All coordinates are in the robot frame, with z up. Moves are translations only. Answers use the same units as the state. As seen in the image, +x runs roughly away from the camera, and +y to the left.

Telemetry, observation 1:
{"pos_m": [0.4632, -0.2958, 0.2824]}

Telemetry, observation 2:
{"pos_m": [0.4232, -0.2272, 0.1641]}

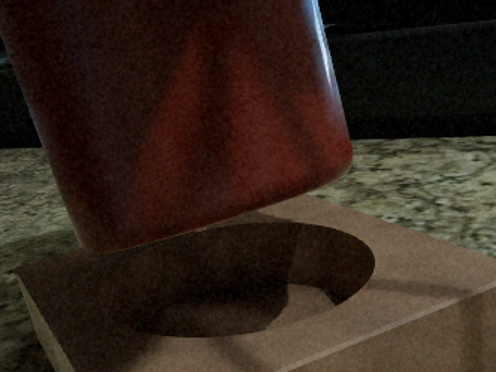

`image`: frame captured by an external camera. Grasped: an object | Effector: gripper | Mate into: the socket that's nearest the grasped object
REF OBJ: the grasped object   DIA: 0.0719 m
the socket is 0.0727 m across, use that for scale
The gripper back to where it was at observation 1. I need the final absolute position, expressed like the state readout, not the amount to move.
[0.4632, -0.2958, 0.2824]
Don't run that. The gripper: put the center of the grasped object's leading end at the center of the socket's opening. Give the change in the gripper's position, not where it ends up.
[-0.0026, -0.0021, -0.0144]
